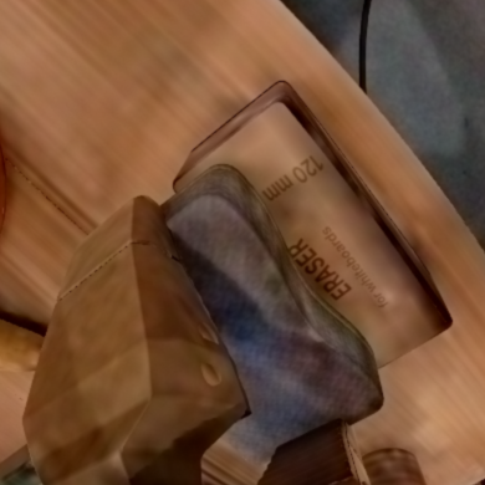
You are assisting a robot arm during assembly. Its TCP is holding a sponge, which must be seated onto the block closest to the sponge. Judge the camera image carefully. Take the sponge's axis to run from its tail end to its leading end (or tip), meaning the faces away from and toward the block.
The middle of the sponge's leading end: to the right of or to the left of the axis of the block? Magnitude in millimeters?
Left, 36.1 mm
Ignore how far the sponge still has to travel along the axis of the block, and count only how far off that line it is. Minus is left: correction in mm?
36.1 mm
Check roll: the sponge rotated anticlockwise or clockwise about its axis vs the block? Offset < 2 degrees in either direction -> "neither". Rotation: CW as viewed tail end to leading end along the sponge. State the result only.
Clockwise
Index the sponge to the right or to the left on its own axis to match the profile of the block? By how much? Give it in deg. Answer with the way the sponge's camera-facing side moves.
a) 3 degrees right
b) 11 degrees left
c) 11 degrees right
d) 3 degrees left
d
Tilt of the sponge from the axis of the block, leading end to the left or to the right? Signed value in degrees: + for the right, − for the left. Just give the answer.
0
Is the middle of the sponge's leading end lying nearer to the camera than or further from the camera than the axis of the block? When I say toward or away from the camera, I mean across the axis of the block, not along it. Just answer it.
Further
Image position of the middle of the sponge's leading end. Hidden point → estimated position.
(239, 313)
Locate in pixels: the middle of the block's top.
(327, 262)
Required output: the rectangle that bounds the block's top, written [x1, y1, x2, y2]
[166, 90, 455, 385]
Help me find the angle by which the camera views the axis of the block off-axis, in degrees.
30 degrees
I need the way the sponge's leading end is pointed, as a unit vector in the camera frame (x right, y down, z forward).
[0.09, -0.45, 0.89]
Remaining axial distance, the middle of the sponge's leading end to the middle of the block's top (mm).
1.7 mm
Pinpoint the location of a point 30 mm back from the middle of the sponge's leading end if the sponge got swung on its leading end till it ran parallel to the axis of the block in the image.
(233, 360)
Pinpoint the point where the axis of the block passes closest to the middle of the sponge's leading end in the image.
(327, 264)
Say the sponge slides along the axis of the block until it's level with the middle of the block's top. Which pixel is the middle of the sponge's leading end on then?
(239, 311)
